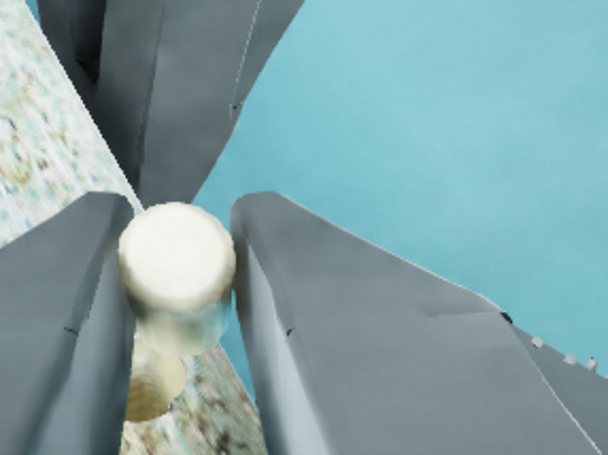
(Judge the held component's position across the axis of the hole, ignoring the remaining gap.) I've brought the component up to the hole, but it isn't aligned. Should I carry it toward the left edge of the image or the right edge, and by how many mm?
The left edge, 4 mm
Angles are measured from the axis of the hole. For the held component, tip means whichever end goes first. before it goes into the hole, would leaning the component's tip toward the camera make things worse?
no
